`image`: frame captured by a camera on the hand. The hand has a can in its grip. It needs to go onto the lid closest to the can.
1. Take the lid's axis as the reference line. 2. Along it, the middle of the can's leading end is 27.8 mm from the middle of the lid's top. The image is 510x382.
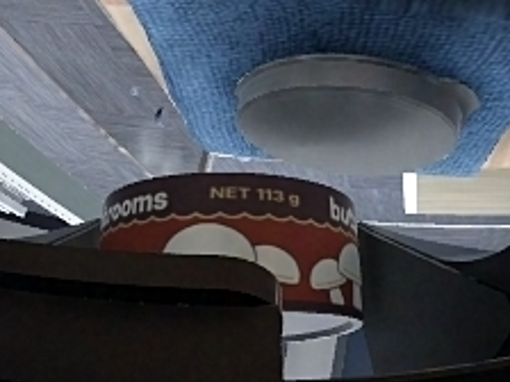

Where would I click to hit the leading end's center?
(229, 218)
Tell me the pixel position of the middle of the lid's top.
(346, 139)
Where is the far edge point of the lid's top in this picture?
(333, 175)
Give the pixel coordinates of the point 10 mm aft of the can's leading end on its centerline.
(228, 254)
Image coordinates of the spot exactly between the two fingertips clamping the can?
(224, 236)
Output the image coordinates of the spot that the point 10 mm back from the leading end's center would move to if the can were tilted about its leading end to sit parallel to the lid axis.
(221, 254)
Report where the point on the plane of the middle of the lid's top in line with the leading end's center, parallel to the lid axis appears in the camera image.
(248, 124)
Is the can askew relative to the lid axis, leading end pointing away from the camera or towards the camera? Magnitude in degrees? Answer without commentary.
4° away
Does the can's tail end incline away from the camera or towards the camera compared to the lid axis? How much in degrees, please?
4° towards
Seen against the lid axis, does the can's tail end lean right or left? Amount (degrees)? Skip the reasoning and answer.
11° right
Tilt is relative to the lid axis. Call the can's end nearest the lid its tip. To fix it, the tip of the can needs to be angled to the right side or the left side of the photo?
It needs to be angled to the right side.
